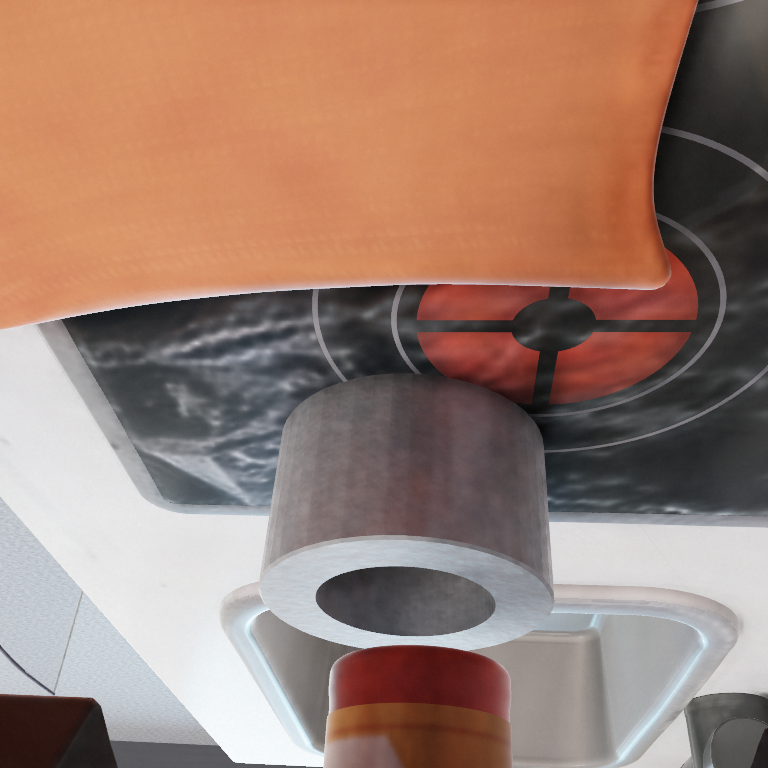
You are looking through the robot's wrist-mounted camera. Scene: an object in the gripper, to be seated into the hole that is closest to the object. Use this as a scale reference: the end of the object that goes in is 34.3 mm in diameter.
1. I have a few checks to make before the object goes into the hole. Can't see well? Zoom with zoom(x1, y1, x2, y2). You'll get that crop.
zoom(220, 368, 620, 768)
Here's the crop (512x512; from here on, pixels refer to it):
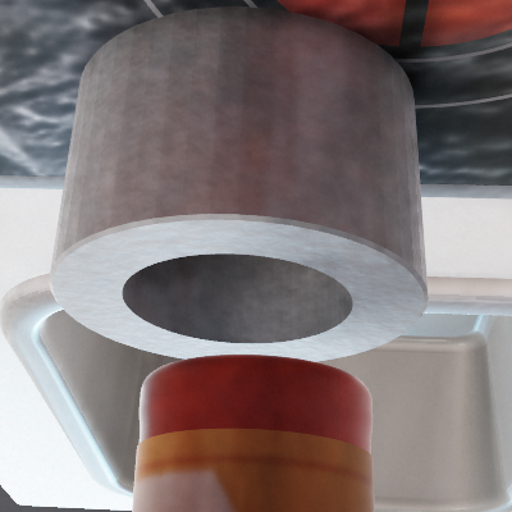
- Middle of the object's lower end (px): [256, 381]
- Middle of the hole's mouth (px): [236, 302]
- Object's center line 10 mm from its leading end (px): [254, 452]
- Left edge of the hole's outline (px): [121, 297]
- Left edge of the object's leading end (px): [144, 376]
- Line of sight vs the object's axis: 75 deg
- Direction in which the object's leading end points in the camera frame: [0.05, -0.83, 0.56]
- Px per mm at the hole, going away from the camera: 2.4
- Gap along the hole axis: 14 mm
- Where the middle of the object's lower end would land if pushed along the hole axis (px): [259, 294]
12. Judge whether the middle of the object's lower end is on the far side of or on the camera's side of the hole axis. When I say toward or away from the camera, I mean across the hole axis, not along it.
Camera's side
